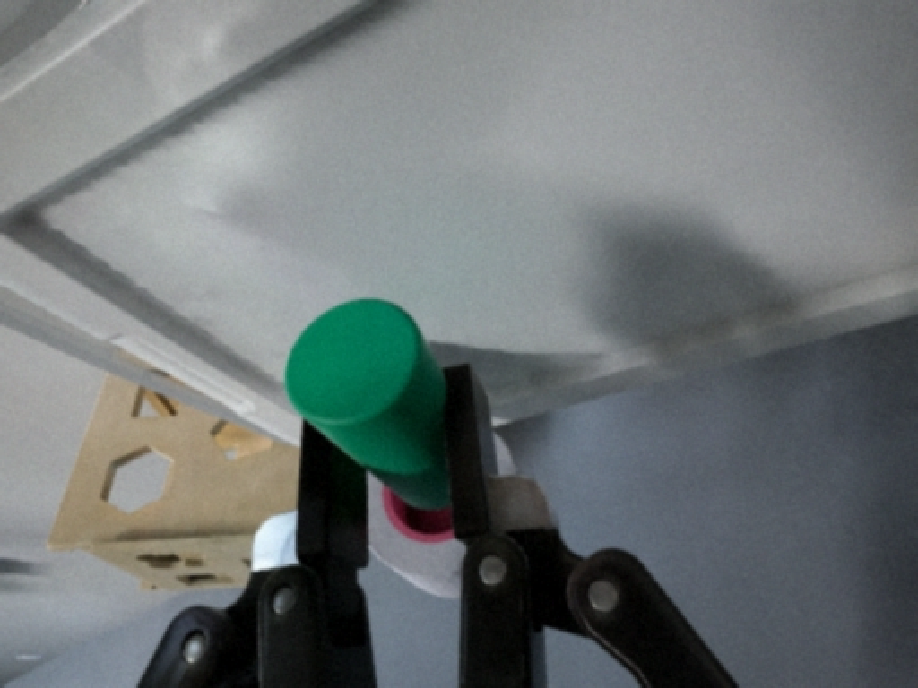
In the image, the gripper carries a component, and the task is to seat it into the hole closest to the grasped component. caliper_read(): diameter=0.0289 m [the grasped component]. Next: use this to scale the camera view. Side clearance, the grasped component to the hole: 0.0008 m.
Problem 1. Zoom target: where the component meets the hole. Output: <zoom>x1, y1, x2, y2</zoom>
<zoom>220, 290, 590, 660</zoom>
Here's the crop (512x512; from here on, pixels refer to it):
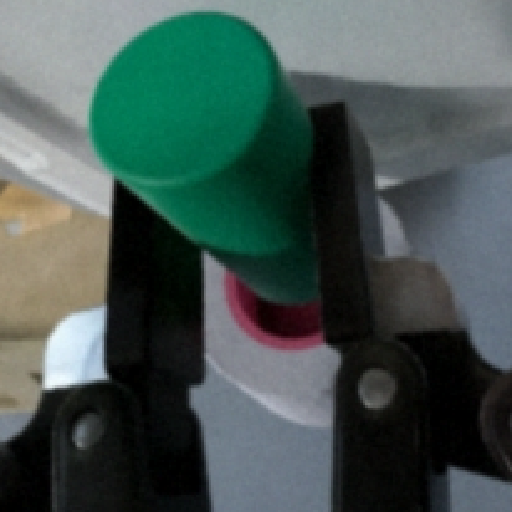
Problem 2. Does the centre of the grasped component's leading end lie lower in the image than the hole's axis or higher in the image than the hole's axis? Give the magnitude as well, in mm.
Lower, 1 mm
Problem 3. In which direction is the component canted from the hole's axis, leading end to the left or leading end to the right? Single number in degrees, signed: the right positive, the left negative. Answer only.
3
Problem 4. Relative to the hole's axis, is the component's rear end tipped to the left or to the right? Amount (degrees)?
Left, 3°
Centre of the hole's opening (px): [296, 272]
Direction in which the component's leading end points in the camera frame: [0.24, 0.51, 0.82]
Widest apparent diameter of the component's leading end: 140 px
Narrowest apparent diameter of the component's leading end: 125 px
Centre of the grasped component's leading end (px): [299, 236]
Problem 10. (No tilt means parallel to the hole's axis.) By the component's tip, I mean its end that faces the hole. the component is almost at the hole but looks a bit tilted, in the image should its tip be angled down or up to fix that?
its tip should be angled down.
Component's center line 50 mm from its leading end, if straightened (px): [229, 117]
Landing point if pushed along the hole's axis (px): [320, 273]
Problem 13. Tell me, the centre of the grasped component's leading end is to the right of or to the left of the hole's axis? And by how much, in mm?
Right, 6 mm
